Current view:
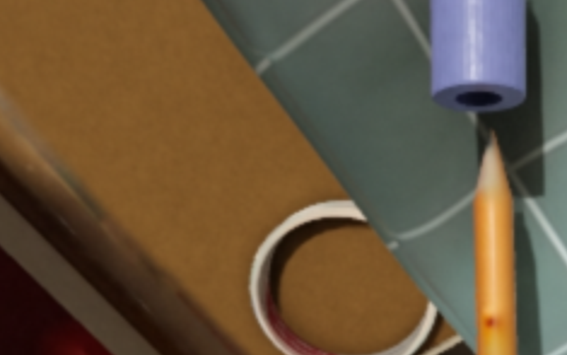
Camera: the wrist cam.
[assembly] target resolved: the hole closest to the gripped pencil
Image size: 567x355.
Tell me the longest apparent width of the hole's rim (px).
48 px
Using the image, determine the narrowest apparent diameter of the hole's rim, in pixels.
15 px
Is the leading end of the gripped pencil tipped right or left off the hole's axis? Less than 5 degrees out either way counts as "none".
none
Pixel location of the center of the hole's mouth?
(478, 99)
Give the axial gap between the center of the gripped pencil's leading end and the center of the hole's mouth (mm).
4.0 mm
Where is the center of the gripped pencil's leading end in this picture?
(491, 128)
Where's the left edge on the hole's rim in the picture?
(454, 99)
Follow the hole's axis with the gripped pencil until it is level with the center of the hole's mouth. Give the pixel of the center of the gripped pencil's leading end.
(491, 108)
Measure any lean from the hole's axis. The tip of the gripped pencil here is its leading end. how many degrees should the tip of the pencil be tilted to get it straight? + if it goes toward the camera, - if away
+5°
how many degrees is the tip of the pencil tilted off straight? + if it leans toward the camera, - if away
-5°
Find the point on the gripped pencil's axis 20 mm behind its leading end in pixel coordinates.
(493, 229)
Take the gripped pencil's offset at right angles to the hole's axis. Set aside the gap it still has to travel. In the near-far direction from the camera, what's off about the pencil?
It's too far from the camera.
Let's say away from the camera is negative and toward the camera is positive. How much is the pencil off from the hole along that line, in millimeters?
-6.0 mm
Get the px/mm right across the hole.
5.4
